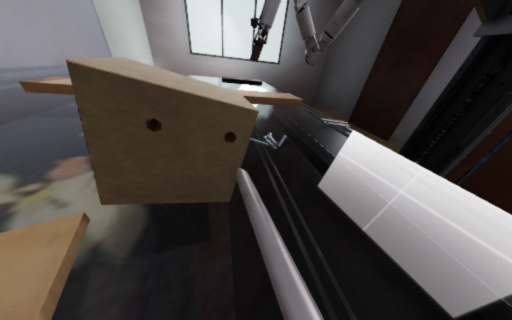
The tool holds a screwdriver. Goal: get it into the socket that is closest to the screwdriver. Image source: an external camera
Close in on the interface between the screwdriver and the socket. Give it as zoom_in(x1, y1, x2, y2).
zoom_in(160, 110, 290, 240)
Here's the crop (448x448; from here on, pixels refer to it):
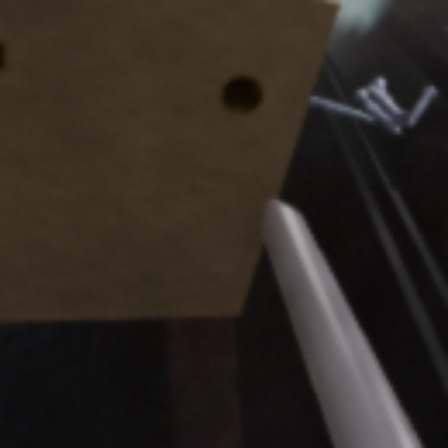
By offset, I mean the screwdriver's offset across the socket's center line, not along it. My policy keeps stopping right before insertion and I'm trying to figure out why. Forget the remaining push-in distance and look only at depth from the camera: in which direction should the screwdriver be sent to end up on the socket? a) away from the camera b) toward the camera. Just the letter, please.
b
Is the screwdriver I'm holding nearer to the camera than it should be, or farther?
It's farther than it should be.
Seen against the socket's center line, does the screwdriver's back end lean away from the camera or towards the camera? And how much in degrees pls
13° towards
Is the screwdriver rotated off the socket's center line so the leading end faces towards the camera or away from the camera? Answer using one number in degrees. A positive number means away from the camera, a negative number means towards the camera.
13
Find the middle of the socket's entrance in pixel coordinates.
(242, 95)
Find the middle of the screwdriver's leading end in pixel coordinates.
(273, 205)
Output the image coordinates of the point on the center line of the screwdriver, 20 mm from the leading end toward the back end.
(310, 292)
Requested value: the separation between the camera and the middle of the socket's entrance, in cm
8.4 cm
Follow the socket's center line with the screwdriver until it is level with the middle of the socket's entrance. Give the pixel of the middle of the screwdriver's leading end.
(240, 120)
